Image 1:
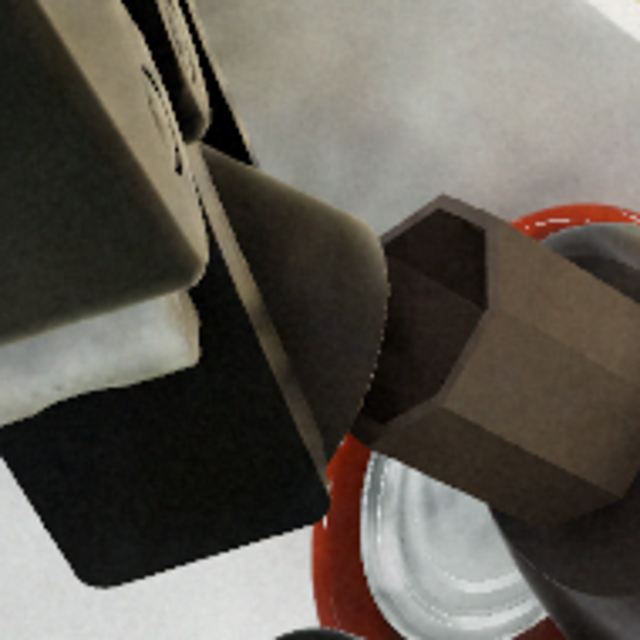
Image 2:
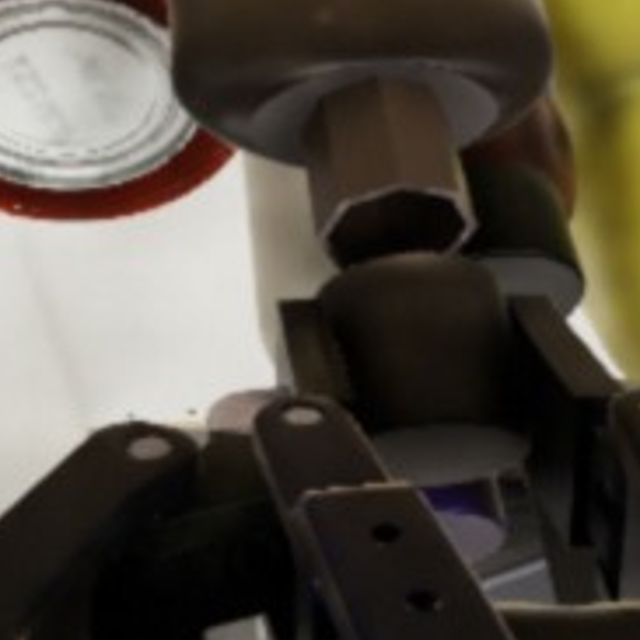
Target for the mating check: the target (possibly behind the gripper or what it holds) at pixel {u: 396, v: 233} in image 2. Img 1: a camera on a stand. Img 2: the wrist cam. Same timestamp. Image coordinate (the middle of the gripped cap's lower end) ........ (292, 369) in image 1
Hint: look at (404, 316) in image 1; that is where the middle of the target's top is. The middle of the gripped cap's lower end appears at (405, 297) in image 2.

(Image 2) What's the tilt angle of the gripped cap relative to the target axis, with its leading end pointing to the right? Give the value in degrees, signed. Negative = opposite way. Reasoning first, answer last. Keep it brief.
Leading end at (405, 297)
20 mm back along its center line: (423, 416)
If it were straight, that would be at (429, 411)
The difference has a component of 7.2 px to the left
At about 6.81 px/mm, that's 7.2 / 6.81 = 1.1 mm
Its rear end leans asin(1.1 / 20) = 3° that way, so its leading end points to the right
Answer: 3

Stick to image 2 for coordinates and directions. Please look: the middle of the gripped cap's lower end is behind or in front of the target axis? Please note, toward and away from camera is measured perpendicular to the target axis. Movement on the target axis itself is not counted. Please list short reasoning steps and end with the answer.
Image 2: leading end at (405, 297), target at (396, 233)
Image 1: leading end at (292, 369), target at (404, 316)
Let g be the gap along the axis, d the offset away from image 2's camera, and s the offset to the right in image 2
s ≈ -0.6 mm
In image 2 it looks 10.5 mm out along the axis: 0.82 g + 0.57 d = 10.5
In image 1 it looks 9.1 mm across the axis (down is positive): 0.97 d + 0.25 s = 9.1
Solving: g = 6.2 mm, d = 9.5 mm
Answer: Behind

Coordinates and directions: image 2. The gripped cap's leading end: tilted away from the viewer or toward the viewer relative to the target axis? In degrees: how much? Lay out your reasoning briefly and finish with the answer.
Leading end at (405, 297)
20 mm back along its center line: (423, 416)
If it were straight, that would be at (429, 411)
The difference has a component of 5.3 px away from the viewer
At about 2.98 px/mm, that's 5.3 / 2.98 = 1.8 mm
Its rear end leans asin(1.8 / 20) = 5° that way, so its leading end points toward the viewer
Answer: 5° toward
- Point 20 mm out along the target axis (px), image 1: (229, 222)
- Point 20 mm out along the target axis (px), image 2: (419, 343)
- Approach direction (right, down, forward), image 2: [-0.03, -0.76, 0.65]
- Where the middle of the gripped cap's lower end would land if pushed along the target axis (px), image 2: (399, 266)
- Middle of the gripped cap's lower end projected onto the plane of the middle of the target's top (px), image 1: (343, 393)

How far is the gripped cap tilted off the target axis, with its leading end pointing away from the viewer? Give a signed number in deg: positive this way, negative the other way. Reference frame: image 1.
-4
